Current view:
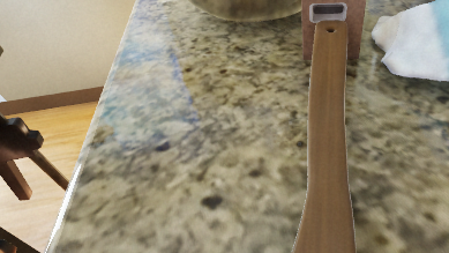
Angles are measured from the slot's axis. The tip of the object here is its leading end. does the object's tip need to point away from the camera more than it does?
yes

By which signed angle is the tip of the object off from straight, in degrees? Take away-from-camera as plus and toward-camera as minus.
-4.4°

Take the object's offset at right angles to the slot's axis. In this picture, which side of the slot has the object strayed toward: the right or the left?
It has strayed toward the right.

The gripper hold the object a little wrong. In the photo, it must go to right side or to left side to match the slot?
Left side

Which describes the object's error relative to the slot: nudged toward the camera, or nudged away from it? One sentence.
It's nudged away from the camera.

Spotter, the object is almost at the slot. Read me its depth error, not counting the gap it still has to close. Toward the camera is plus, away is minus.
-7 mm
